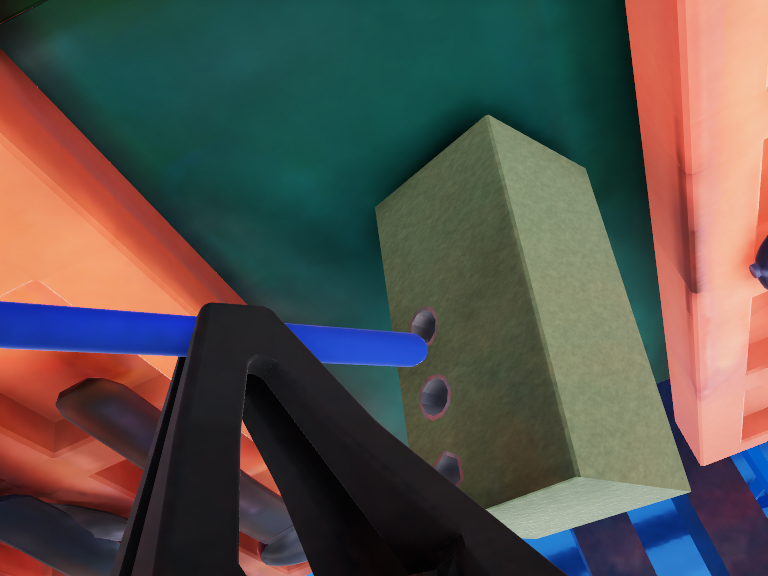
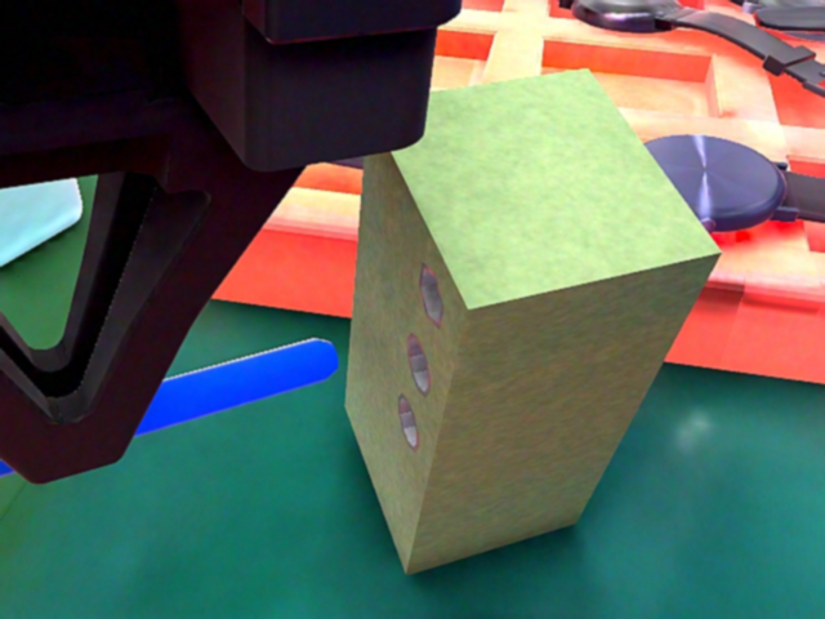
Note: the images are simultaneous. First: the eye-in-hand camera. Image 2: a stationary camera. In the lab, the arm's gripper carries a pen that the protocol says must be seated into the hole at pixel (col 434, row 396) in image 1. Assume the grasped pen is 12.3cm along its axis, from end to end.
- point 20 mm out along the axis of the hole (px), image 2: (307, 391)
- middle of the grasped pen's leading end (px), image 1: (420, 350)
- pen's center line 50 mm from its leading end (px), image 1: (214, 337)
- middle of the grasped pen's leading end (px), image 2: (332, 355)

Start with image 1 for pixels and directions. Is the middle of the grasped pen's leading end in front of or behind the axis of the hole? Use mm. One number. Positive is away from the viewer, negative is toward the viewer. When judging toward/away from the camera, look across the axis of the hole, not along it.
-6

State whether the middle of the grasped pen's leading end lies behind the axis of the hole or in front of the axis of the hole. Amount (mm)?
in front, 6 mm

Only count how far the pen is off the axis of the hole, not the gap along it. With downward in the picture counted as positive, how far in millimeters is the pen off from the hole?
-10 mm

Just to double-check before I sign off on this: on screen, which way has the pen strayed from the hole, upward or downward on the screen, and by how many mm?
Upward, 10 mm
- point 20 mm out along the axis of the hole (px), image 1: (371, 384)
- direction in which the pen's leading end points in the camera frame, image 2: [0.87, -0.24, 0.42]
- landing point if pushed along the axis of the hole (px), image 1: (458, 360)
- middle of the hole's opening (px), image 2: (418, 365)
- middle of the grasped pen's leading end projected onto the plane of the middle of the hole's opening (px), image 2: (397, 340)
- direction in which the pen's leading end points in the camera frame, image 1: [0.82, 0.10, 0.56]

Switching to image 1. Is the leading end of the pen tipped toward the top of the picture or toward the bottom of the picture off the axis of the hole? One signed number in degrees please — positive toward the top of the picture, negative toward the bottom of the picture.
8
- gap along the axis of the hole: 13 mm
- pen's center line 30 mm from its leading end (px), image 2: (169, 402)

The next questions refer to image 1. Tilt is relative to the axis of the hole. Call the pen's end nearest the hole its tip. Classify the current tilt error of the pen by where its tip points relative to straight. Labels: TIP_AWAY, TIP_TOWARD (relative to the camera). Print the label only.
TIP_TOWARD
